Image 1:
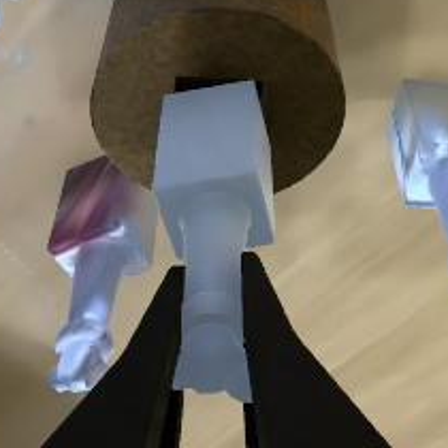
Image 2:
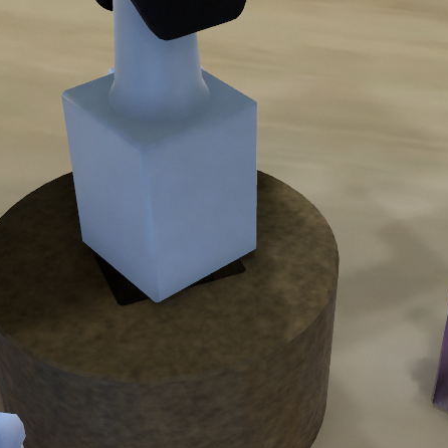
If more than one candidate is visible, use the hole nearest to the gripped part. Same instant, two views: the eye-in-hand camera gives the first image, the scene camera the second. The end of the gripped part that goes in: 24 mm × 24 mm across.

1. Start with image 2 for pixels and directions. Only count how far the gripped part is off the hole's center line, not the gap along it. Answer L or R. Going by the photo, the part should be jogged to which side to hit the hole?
L

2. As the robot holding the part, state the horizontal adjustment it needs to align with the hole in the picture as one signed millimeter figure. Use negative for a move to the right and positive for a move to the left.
+1.5 mm

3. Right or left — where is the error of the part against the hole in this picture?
Right

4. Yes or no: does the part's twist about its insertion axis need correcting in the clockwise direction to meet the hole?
Yes

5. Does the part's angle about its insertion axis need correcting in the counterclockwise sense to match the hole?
No.

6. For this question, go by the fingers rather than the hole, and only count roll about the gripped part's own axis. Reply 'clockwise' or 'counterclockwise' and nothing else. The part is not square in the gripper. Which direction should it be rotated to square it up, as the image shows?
clockwise

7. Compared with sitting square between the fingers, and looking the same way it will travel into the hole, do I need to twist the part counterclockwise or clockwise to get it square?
clockwise

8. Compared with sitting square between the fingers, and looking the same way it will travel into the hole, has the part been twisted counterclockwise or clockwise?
counterclockwise
